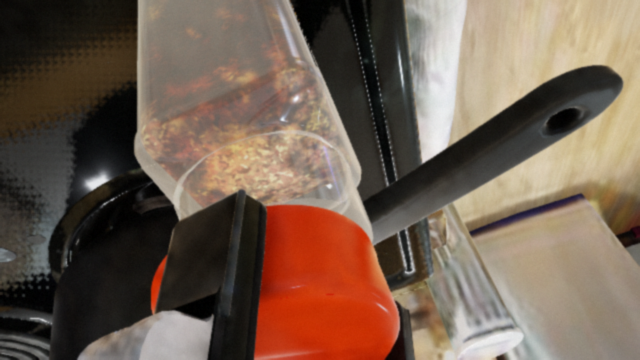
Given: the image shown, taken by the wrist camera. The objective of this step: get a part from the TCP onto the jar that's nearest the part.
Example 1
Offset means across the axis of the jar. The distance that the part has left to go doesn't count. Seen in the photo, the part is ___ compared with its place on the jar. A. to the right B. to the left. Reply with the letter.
B

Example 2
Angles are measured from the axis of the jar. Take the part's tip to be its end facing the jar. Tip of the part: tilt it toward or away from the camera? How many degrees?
Toward, 8°
